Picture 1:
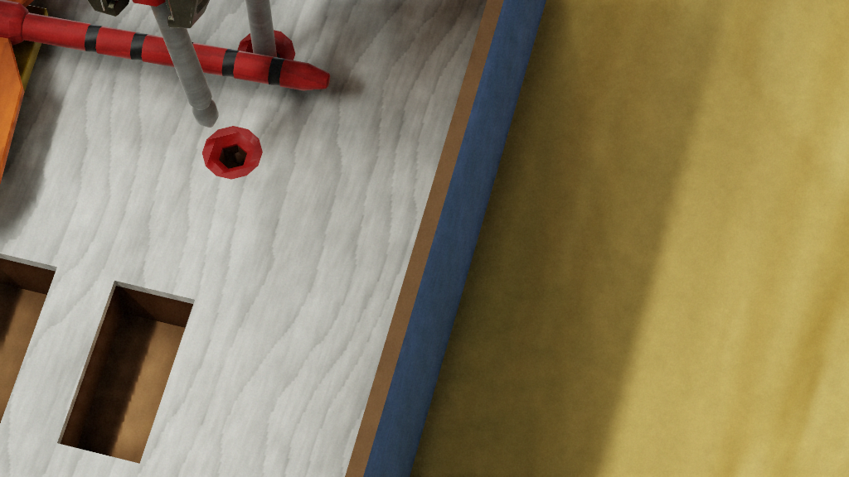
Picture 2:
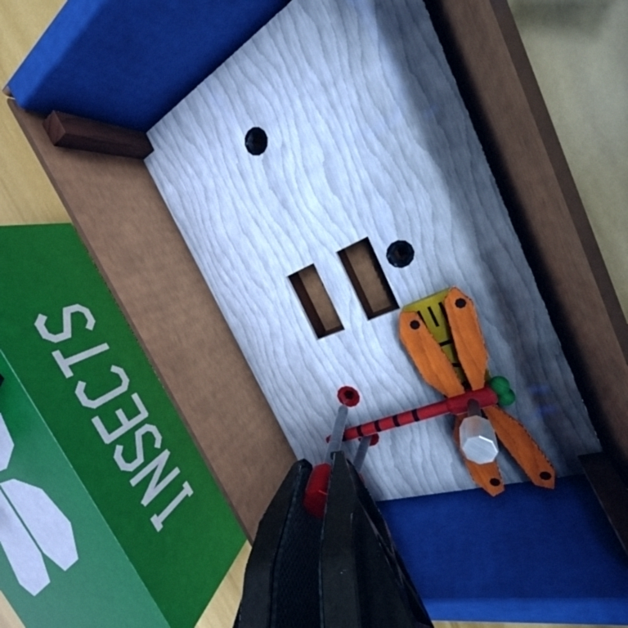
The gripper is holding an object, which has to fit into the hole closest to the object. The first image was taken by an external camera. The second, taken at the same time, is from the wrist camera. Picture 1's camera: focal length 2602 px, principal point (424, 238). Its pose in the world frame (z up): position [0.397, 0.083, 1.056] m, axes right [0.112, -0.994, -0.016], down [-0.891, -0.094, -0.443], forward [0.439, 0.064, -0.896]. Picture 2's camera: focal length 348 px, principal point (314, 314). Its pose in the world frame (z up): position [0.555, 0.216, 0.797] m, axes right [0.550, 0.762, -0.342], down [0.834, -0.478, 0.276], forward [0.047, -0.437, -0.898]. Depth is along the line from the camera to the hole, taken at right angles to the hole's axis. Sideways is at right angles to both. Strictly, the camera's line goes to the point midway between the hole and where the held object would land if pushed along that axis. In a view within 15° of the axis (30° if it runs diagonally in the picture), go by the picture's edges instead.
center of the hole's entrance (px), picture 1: (232, 152)
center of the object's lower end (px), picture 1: (210, 124)
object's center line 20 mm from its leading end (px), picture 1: (183, 56)
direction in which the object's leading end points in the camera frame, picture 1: [0.14, 0.50, 0.85]
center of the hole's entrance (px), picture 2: (348, 396)
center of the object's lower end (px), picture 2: (344, 406)
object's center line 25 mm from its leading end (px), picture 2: (334, 444)
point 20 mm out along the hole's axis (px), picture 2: (335, 422)
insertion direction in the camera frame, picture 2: [0.34, -0.28, 0.90]
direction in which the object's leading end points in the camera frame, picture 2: [0.21, -0.26, 0.94]
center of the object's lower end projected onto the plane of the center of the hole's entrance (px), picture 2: (351, 391)
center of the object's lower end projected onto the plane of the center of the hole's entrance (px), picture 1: (216, 157)

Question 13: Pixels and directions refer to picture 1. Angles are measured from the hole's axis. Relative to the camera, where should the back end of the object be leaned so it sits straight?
Toward the camera

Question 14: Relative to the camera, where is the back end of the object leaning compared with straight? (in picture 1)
Away from the camera

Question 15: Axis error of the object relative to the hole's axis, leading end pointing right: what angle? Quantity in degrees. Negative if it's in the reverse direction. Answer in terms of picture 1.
6

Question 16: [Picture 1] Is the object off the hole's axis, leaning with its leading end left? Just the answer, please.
no

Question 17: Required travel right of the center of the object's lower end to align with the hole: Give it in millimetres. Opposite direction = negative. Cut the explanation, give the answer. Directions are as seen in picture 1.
2.8

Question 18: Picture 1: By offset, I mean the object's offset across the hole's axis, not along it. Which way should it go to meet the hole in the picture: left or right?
Right
